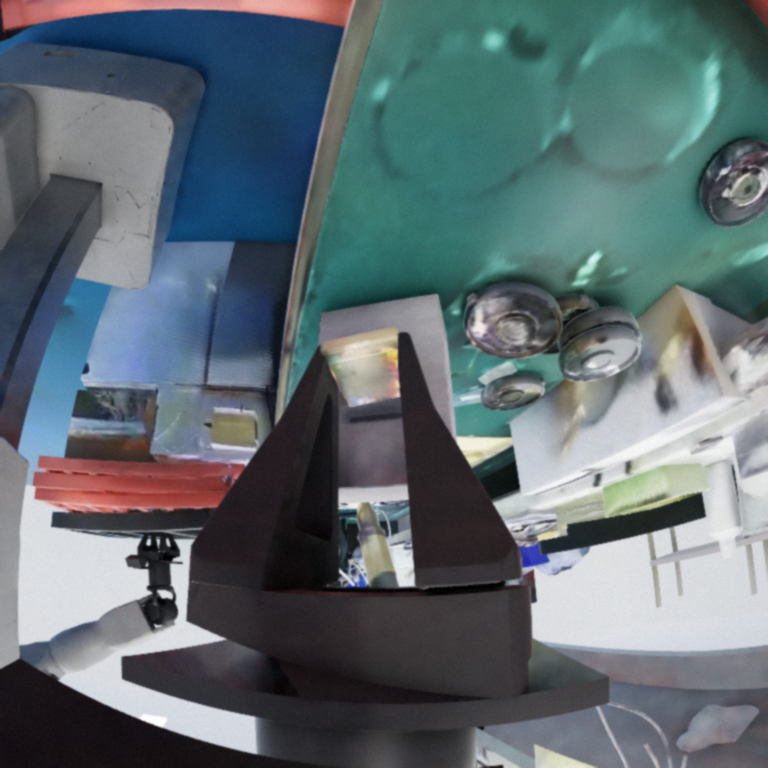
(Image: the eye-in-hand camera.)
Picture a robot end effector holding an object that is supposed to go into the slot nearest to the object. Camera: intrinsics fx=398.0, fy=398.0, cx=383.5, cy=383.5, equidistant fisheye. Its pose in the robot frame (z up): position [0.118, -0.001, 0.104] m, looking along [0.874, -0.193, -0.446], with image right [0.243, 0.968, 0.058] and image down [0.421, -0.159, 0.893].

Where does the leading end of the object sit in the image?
[380, 396]
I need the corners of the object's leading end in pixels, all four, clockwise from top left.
[348, 398], [411, 385], [413, 395], [349, 408]
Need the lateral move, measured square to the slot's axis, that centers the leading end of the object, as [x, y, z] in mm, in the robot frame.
[0.0, -5.2, 2.4]
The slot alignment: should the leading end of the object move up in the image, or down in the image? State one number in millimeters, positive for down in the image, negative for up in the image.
3
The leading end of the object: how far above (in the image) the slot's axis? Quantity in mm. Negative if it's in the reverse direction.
3
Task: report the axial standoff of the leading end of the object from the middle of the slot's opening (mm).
7
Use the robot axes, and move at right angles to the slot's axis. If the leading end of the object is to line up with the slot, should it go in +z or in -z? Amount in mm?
2 mm +z
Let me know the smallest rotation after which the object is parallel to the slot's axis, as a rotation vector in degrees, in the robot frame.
[0, 8, 3]
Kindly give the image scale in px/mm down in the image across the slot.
2.4
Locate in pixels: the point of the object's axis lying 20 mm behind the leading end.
[367, 364]
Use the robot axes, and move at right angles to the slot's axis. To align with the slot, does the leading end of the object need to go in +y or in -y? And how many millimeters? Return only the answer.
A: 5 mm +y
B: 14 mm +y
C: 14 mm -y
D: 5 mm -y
D
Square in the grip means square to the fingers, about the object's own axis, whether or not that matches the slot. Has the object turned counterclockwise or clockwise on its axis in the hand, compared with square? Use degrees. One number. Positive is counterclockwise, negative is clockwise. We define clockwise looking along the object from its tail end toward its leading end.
6.5
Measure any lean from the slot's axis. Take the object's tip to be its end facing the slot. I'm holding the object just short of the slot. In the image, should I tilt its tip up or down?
Up
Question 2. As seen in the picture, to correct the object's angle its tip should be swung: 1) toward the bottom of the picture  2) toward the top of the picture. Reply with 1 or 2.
2
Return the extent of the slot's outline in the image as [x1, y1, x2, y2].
[338, 398, 407, 424]
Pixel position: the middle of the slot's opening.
[371, 411]
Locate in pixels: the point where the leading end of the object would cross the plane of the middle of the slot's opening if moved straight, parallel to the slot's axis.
[384, 403]
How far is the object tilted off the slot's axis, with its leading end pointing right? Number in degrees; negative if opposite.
-2.7
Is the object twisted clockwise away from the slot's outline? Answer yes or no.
No
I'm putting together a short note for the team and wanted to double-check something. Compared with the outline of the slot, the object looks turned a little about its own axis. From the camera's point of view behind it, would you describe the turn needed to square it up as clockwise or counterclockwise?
Clockwise
